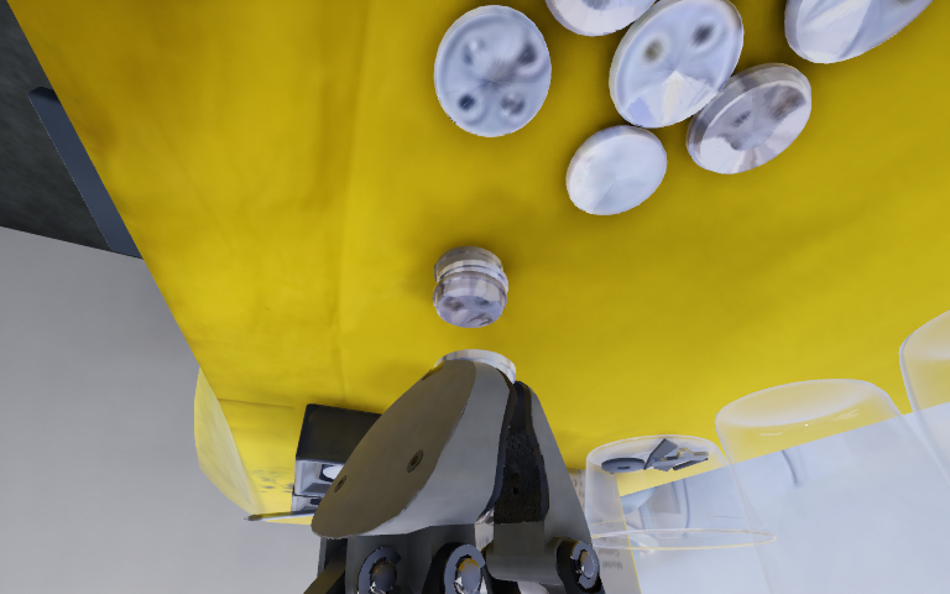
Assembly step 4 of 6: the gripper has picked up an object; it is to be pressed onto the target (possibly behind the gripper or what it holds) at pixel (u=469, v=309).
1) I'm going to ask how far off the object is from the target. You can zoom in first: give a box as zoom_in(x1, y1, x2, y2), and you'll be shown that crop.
zoom_in(380, 240, 530, 390)
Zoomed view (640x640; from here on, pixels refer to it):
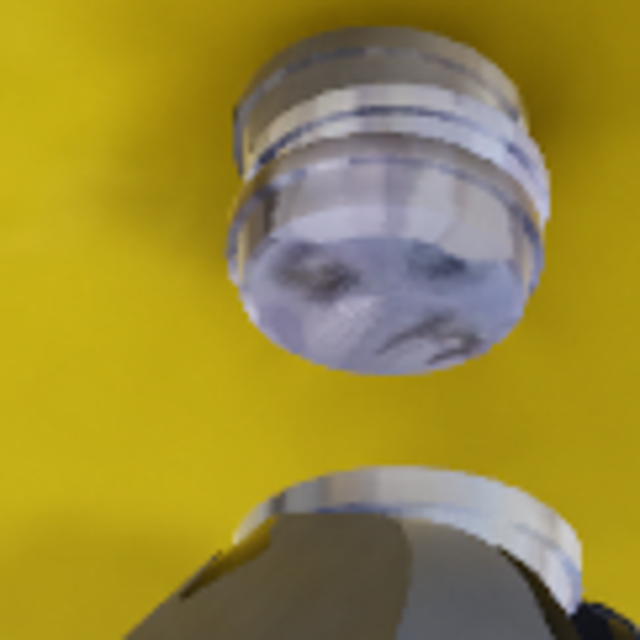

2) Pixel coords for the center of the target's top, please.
(383, 296)

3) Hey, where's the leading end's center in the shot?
(406, 552)

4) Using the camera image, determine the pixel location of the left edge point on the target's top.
(236, 292)

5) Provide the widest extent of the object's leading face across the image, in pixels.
347 px

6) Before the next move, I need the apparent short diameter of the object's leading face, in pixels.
165 px

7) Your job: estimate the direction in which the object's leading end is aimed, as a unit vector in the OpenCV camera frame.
[0.03, -0.78, 0.63]

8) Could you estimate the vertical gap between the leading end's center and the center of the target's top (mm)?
20.0 mm

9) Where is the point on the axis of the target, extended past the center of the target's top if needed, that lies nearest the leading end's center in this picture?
(375, 519)

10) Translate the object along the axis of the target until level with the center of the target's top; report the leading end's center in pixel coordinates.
(411, 332)

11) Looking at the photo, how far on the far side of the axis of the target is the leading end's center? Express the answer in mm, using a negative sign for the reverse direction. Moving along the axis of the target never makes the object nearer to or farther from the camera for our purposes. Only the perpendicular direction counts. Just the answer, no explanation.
5.0

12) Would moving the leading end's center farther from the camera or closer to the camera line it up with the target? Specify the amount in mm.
closer, 5.0 mm

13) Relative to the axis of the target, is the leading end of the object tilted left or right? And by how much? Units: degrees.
right, 1 deg

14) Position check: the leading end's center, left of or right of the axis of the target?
right

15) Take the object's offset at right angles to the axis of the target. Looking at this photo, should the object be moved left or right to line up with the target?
It should be moved left.
